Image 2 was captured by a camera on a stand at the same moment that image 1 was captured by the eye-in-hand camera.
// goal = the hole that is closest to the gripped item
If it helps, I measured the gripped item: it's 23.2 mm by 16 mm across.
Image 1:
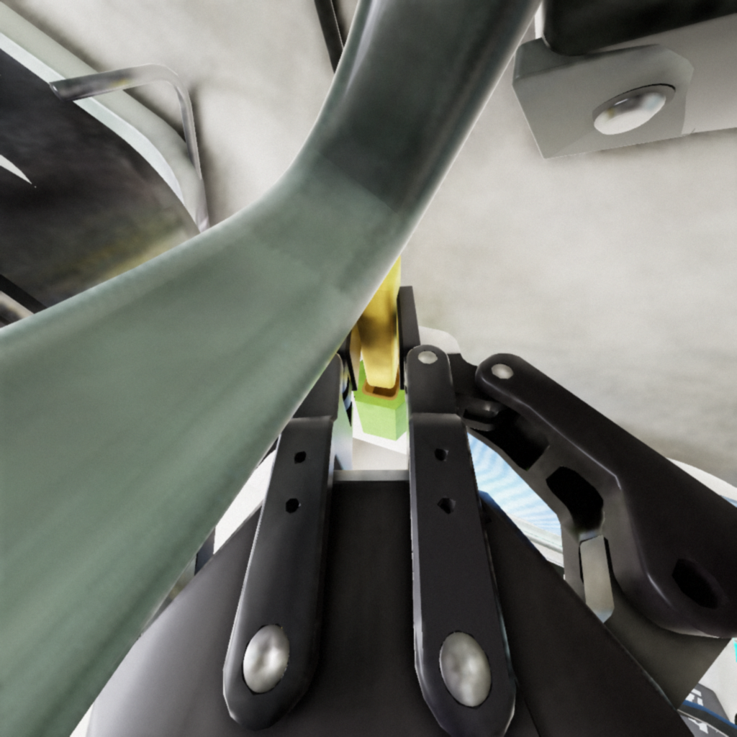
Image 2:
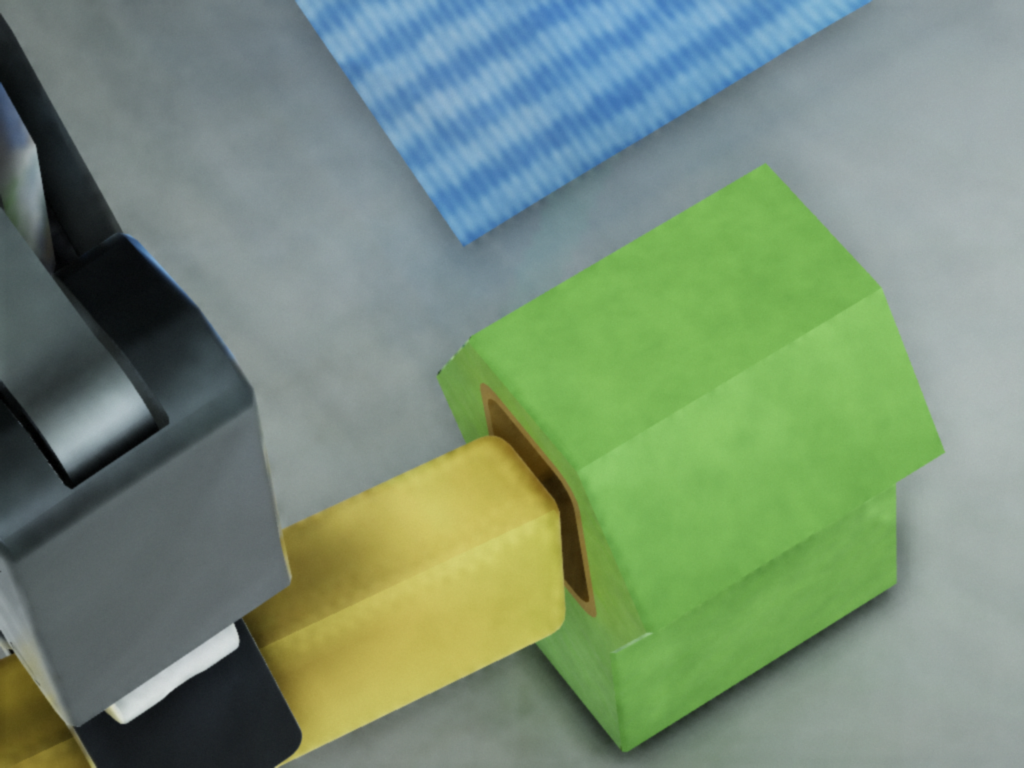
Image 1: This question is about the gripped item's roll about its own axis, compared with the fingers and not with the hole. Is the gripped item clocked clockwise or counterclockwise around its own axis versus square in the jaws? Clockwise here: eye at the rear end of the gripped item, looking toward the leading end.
Clockwise

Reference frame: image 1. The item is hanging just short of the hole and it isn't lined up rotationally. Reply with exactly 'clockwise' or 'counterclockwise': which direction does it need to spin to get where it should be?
clockwise

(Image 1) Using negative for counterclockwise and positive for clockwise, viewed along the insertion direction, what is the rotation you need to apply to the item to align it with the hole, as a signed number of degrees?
+5.2°

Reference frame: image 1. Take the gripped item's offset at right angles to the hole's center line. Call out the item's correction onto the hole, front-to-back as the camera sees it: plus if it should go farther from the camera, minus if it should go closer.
-3.1 mm

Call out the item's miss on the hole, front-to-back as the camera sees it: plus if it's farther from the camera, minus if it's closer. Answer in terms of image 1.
+3.1 mm

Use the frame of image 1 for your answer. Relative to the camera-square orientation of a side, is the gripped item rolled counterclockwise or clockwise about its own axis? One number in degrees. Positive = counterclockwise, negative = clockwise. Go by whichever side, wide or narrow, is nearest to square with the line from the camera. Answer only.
-13.9

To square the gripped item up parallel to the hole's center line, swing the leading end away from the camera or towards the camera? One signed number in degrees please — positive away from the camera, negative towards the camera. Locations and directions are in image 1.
-7.3

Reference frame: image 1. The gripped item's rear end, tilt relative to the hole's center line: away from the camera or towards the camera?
Towards

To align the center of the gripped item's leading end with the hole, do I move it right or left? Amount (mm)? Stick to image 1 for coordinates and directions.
0.0 mm
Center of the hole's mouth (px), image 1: [384, 377]
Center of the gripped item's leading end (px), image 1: [383, 371]
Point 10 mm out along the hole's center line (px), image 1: [383, 366]
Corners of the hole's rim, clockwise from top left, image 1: [375, 358], [404, 363], [394, 398], [363, 391]
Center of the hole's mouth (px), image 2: [538, 501]
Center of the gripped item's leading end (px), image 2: [537, 526]
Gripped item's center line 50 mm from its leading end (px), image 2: [159, 705]
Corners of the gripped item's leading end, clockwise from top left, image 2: [500, 422], [566, 503], [574, 628], [509, 548]
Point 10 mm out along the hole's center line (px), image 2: [467, 544]
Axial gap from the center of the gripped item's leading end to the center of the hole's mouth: 1.2 mm
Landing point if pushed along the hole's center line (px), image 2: [546, 521]
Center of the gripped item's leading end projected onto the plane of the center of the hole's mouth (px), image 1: [383, 372]

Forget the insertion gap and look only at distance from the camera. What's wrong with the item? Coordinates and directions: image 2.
Too far from the camera.

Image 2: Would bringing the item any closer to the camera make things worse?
No
